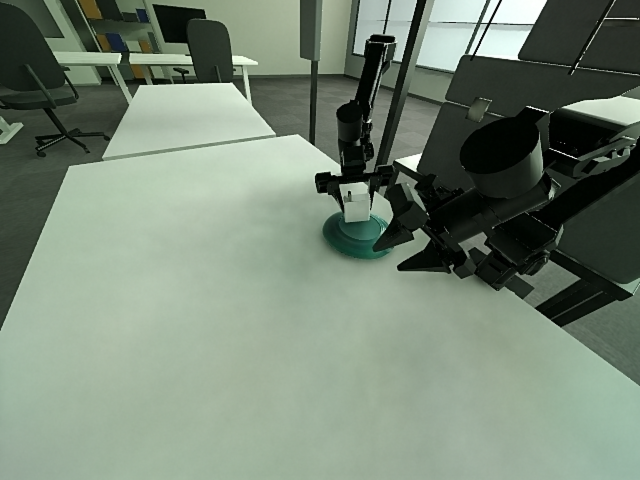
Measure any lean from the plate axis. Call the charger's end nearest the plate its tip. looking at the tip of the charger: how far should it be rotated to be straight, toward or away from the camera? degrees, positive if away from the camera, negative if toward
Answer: -6°
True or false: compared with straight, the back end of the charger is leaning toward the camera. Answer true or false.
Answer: true
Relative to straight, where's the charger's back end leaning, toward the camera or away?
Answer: It's leaning toward the camera.
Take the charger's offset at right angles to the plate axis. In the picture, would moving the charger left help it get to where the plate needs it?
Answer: No
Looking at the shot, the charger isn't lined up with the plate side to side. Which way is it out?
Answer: Left
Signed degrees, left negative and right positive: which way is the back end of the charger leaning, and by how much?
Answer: -9°
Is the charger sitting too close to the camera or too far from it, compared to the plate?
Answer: Too far
